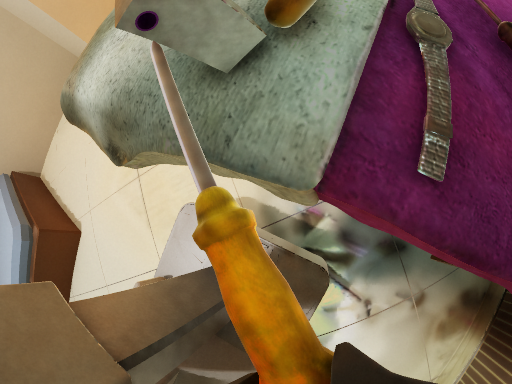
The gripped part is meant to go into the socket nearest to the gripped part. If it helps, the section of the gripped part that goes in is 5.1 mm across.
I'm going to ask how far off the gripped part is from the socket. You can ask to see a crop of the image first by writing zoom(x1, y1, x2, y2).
zoom(100, 0, 200, 100)
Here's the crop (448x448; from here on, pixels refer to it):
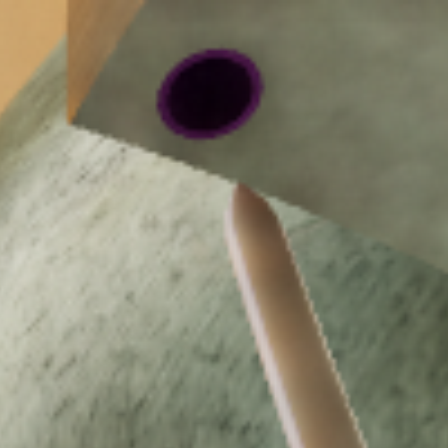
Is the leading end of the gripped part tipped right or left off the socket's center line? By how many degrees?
0°
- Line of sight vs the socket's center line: 26°
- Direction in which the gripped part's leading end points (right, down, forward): [-0.42, -0.87, 0.23]
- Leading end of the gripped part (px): (239, 187)
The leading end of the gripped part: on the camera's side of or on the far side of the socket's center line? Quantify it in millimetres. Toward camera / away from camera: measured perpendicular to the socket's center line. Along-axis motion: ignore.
5.0 mm to the far side
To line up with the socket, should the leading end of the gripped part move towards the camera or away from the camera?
Towards
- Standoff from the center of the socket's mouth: 11.9 mm
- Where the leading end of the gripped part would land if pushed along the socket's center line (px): (223, 133)
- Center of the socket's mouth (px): (210, 95)
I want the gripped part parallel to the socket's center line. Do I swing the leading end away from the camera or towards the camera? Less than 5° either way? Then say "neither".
neither
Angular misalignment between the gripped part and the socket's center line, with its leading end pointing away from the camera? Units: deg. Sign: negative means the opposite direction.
-1
